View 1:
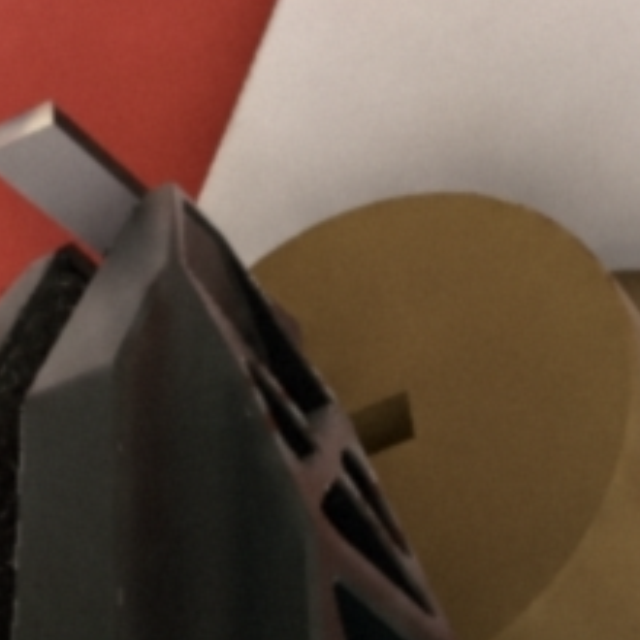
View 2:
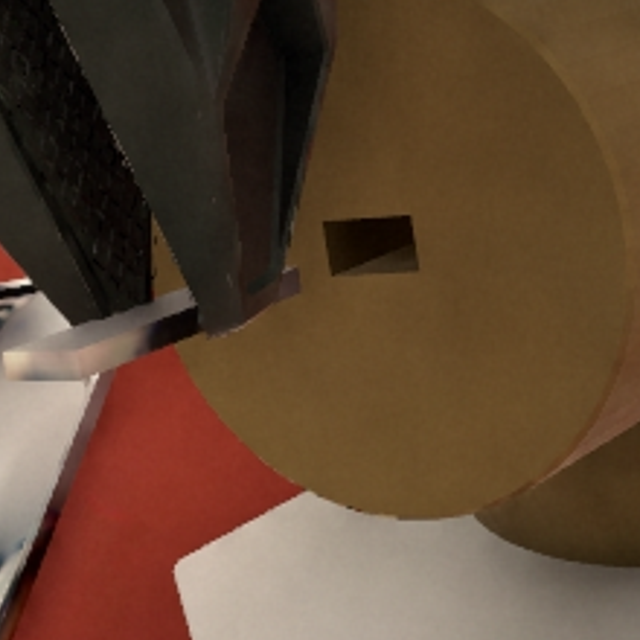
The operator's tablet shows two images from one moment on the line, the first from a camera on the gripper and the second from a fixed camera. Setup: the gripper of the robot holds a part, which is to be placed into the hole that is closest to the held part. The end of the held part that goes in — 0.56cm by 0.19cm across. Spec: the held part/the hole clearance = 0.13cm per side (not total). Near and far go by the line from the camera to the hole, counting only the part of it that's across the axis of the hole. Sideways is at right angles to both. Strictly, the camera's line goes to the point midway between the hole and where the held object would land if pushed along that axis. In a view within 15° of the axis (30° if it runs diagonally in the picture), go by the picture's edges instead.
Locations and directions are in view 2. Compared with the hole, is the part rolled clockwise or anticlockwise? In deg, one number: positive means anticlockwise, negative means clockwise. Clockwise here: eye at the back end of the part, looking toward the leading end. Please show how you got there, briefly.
Across its leading end, its midline runs from (275, 264) to (278, 289)
Matched to the hole, that would run from (274, 264) to (278, 289)
So it's rolled about 1° clockwise
Answer: -1
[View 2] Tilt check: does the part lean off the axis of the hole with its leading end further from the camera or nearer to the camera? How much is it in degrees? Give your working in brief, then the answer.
If it were straight, the part would be seen about 36° from end-on
It's seen about 31° from end-on
Its back end leans 36 - 31 = 5° nearer to the camera, so its leading end points further from the camera
Answer: Further, 5°
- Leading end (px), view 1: (275, 346)
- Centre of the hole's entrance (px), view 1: (363, 433)
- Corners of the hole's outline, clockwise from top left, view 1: (313, 428), (407, 389), (415, 437), (320, 476)
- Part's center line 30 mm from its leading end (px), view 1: (28, 134)
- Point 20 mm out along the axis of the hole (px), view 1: (234, 293)
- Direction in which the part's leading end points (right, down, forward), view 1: [0.56, 0.58, 0.59]
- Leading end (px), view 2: (276, 277)
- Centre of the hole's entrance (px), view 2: (370, 246)
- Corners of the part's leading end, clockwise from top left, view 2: (248, 265), (302, 262), (305, 288), (251, 291)
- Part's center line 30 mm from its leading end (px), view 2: (44, 363)
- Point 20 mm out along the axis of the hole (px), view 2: (226, 303)
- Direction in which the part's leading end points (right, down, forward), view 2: [0.49, -0.14, 0.86]
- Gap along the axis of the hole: 13.7 mm
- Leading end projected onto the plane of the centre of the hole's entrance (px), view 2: (372, 239)
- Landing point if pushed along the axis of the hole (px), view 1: (361, 439)
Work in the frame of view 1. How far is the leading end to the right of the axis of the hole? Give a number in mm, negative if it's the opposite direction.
-0.5
